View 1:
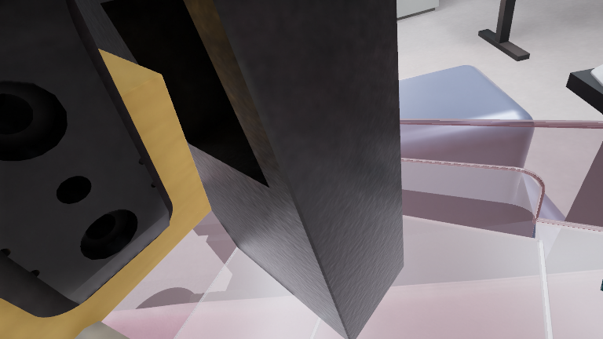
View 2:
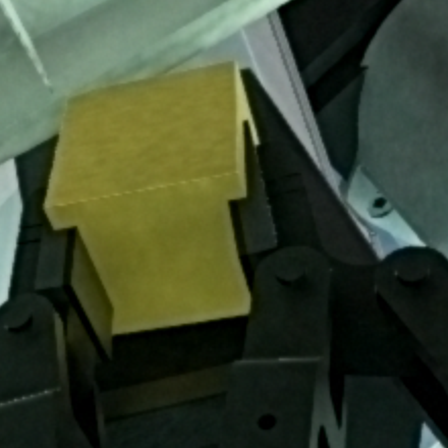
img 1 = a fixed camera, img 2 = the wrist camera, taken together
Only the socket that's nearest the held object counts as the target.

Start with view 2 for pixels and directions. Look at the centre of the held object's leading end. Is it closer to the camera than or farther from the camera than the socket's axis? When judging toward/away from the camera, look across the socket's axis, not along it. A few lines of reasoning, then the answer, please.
View 2: leading end at x=192, y=260, socket at x=167, y=313
View 1: leading end at x=132, y=126, socket at x=184, y=95
Let g be the gap along the axis, d the offset away from view 2's camera, and s the offset to the right in view 2
s ≈ 6.5 mm
In view 2 it looks 10.4 mm out along the axis: 0.74 g + 0.67 d - 0.01 s = 10.4
In view 1 it looks 0.0 mm across the axis (down is positive): 0.88 d - 0.48 s = 0.0
Solving: g = 10.9 mm, d = 3.5 mm
Answer: Farther
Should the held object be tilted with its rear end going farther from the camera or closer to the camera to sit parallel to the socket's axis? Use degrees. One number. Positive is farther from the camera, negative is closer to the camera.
+4
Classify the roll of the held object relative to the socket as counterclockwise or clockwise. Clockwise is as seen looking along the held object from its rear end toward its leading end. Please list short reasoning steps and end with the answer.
Across its leading end, its midline runs from x=112, y=273 to x=275, y=246
Matched to the socket, that would run from x=113, y=290 to x=271, y=230
So it's rolled about 17° clockwise
Answer: Clockwise
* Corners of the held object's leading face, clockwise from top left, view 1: x=31, y=20, x=162, y=73, x=212, y=209, x=117, y=154
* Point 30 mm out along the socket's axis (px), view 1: x=28, y=187
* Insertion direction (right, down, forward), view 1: [0.66, -0.61, 0.44]
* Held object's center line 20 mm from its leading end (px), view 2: x=166, y=189
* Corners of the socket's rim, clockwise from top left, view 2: x=69, y=278, x=226, y=244, x=277, y=351, x=97, y=393
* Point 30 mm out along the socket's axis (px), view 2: x=153, y=199
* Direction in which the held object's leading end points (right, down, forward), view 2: [0.24, 0.77, 0.59]
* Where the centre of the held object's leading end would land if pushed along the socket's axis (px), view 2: x=196, y=299
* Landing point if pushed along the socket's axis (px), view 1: x=176, y=100
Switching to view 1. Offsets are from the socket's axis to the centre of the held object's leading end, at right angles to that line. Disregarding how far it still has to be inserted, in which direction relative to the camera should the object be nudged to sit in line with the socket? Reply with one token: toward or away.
toward
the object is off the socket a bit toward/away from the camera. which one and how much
away, 7.4 mm
